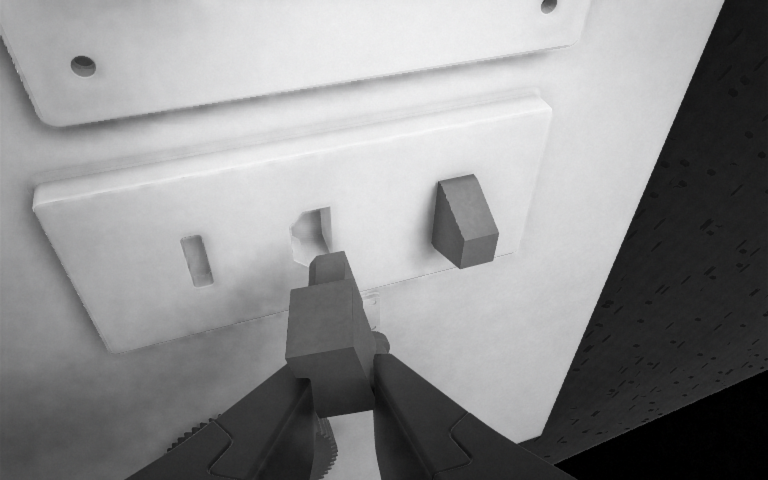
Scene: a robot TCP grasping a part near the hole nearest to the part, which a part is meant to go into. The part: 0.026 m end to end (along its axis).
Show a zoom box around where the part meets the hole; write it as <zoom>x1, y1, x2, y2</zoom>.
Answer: <zoom>160, 90, 540, 470</zoom>
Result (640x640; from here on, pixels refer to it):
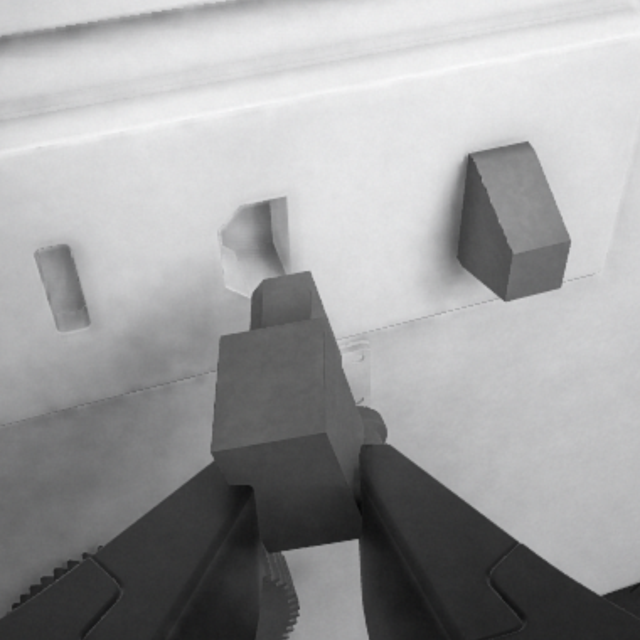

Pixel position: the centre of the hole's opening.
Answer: (258, 252)

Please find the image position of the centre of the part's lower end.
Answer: (296, 320)

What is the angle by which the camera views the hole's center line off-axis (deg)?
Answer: 45

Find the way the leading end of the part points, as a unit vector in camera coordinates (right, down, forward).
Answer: [-0.06, -0.69, 0.72]

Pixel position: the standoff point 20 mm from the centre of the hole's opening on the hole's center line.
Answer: (296, 351)

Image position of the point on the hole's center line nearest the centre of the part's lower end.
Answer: (296, 352)

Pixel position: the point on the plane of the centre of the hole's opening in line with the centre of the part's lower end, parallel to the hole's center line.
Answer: (256, 220)

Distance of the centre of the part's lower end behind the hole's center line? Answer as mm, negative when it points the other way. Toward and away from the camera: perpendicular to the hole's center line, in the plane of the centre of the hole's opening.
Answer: -6.1

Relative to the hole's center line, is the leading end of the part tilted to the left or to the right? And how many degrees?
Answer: 16° right

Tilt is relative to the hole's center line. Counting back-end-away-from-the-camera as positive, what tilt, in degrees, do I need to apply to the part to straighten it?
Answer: 4 degrees

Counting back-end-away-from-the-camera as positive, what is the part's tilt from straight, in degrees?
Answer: -4 degrees
